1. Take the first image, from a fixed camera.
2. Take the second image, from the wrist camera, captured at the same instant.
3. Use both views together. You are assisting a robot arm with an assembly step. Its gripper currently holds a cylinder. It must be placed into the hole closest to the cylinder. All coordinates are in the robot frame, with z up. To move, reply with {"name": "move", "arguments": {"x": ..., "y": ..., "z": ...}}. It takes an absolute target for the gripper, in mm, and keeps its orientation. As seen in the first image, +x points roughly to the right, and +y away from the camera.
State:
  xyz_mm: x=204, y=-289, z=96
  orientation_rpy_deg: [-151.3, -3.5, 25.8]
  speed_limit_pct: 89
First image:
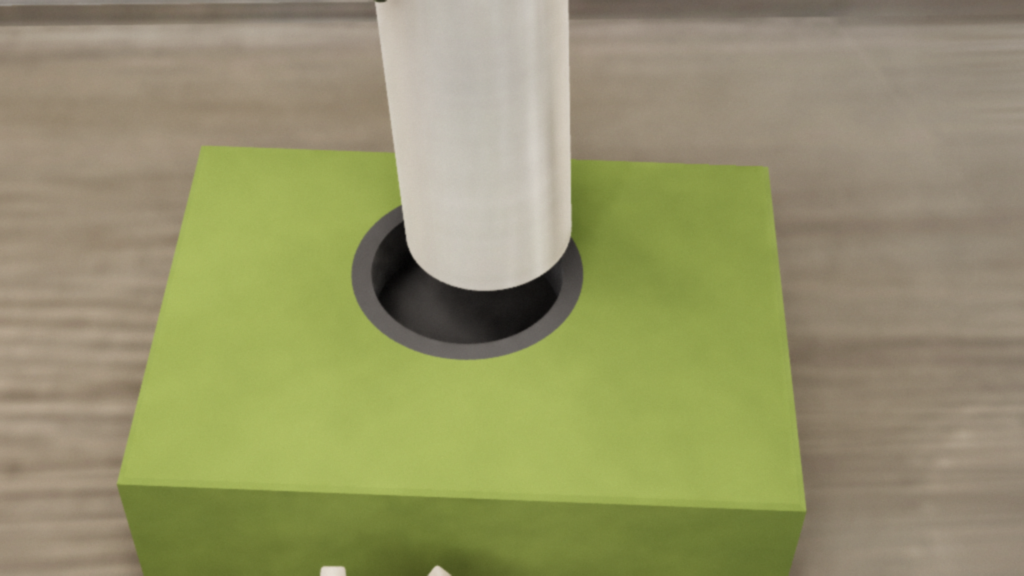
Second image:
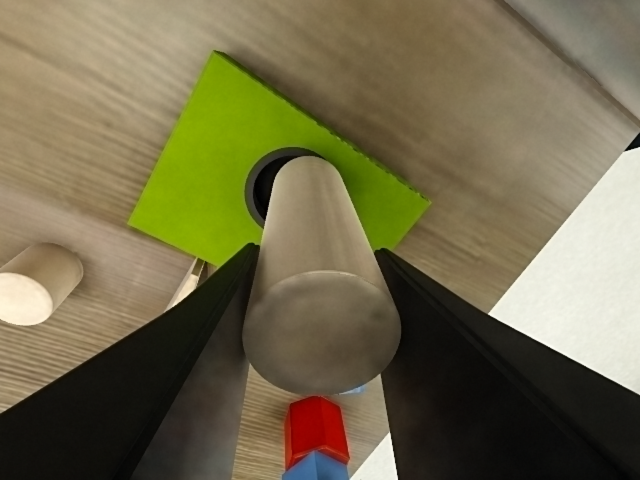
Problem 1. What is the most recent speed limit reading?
89%
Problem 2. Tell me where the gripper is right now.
x=204, y=-289, z=96
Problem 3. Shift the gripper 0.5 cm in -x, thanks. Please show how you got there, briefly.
Now at x=204, y=-289, z=96
Move by x=-5, y=0, z=0
x: 204 - 5 = 199
y: -289 + 0 = -289
z: 96 + 0 = 96
Answer: {"name": "move", "arguments": {"x": 199, "y": -289, "z": 96}}
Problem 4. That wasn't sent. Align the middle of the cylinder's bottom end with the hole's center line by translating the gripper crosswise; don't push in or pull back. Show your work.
Now at x=204, y=-289, z=96
Move by x=-4, y=-6, z=0
x: 204 - 4 = 200
y: -289 - 6 = -295
z: 96 + 0 = 96
Answer: {"name": "move", "arguments": {"x": 200, "y": -295, "z": 96}}
